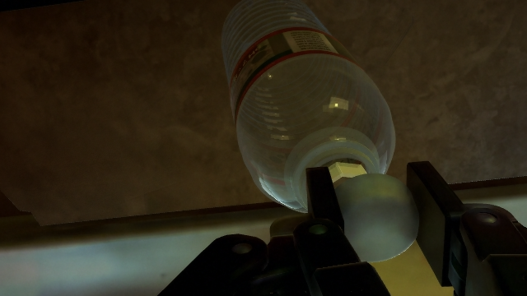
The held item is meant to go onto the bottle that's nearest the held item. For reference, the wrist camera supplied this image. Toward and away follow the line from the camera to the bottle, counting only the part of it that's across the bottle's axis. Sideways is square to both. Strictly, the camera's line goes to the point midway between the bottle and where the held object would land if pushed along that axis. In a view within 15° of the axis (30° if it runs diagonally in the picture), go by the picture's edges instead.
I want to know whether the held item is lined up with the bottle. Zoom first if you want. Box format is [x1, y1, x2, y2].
[280, 130, 430, 280]
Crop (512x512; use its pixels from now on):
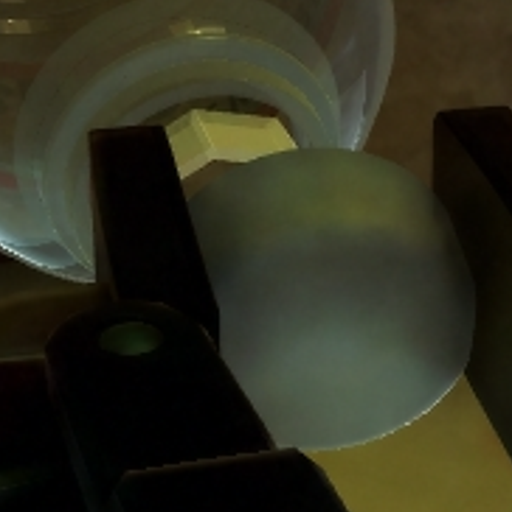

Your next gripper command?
Swing the held item's tail end 7° to the right, pivoting on its leading end. Shift the held item 5.3 mm to the left. Then slide it straight on.
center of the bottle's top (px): (227, 242)
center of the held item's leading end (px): (303, 269)
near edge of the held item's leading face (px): (249, 158)
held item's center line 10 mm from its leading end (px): (323, 339)
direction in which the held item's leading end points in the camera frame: [-0.01, -0.52, 0.85]
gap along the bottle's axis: 10.5 mm
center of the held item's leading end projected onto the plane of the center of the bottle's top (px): (271, 209)
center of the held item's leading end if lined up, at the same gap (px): (256, 304)
